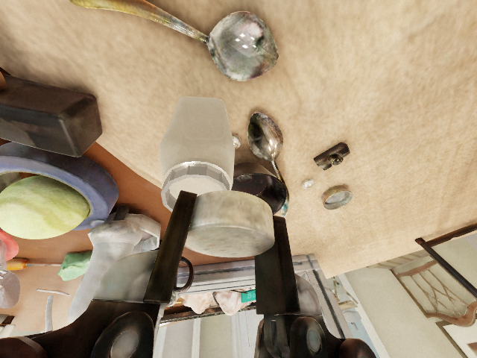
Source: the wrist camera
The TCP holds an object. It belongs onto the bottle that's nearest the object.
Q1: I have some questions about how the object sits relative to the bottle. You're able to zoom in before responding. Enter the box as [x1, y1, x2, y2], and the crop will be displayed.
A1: [100, 100, 300, 300]
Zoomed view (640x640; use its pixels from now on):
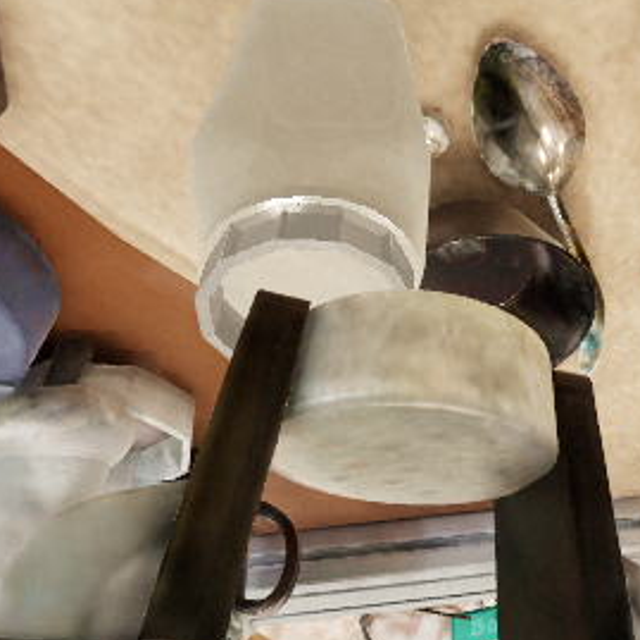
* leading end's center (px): [415, 361]
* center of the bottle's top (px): [310, 320]
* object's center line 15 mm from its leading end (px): [407, 460]
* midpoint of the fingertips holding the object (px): [412, 359]
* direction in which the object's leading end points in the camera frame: [0.04, -0.77, 0.63]
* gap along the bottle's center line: 10 mm
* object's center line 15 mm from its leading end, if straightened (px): [424, 452]
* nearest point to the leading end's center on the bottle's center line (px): [305, 368]
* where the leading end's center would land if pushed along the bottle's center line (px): [410, 314]
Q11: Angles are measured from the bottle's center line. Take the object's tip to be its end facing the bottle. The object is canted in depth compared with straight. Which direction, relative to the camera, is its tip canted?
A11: Toward the camera
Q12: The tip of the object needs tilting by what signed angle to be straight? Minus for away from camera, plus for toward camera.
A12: -9.6°
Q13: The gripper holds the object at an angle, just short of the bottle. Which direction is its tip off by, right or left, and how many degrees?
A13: Right, 8.2 degrees
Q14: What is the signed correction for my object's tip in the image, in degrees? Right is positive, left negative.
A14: -8.2°
